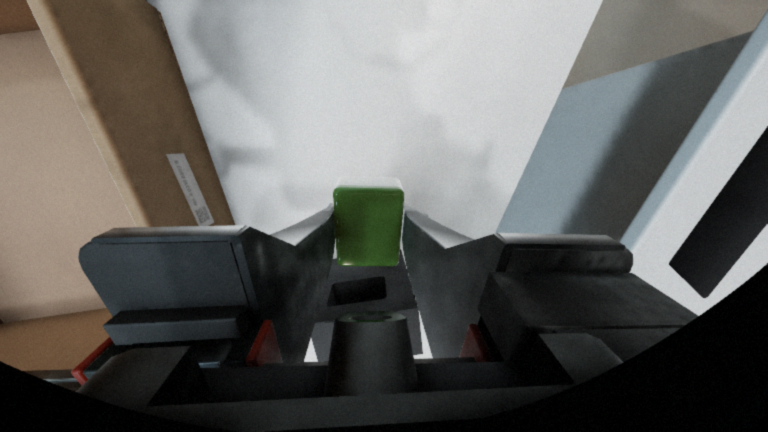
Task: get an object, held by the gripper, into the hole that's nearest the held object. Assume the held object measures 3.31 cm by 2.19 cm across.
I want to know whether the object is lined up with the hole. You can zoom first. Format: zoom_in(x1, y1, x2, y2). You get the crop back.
zoom_in(250, 150, 470, 370)
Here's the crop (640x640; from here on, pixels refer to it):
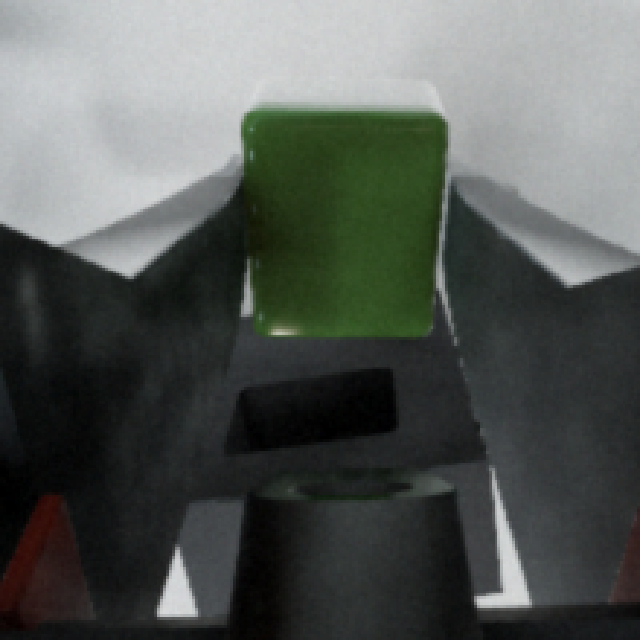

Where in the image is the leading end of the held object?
(343, 308)

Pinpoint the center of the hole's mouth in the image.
(313, 408)

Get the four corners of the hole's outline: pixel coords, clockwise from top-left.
(239, 387), (391, 366), (398, 431), (221, 457)

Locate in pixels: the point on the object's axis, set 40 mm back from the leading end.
(346, 115)

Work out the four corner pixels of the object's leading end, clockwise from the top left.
(267, 278), (419, 279), (430, 343), (254, 342)

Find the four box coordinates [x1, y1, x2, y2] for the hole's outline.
[221, 366, 398, 457]

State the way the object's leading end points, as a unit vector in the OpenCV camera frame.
[-0.04, 0.90, 0.43]

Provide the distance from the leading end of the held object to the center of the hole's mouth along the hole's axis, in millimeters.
21.6 mm

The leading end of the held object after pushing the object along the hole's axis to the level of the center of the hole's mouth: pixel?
(359, 401)

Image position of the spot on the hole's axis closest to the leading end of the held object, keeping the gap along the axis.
(295, 315)

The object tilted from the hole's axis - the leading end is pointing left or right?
Left

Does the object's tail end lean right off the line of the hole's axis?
Yes

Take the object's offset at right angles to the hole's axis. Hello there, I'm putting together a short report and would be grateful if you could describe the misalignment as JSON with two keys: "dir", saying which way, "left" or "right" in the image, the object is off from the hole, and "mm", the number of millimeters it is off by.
{"dir": "right", "mm": 9.5}

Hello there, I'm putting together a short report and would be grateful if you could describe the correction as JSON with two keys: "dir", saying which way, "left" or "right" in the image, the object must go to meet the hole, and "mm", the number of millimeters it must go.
{"dir": "left", "mm": 9.5}

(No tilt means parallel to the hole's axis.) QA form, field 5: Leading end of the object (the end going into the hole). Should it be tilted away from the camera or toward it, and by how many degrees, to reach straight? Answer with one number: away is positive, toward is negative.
-10°

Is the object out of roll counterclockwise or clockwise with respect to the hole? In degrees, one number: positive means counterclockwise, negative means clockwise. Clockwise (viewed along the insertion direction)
-1

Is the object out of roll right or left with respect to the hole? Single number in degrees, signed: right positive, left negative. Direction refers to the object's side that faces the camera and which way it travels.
-1
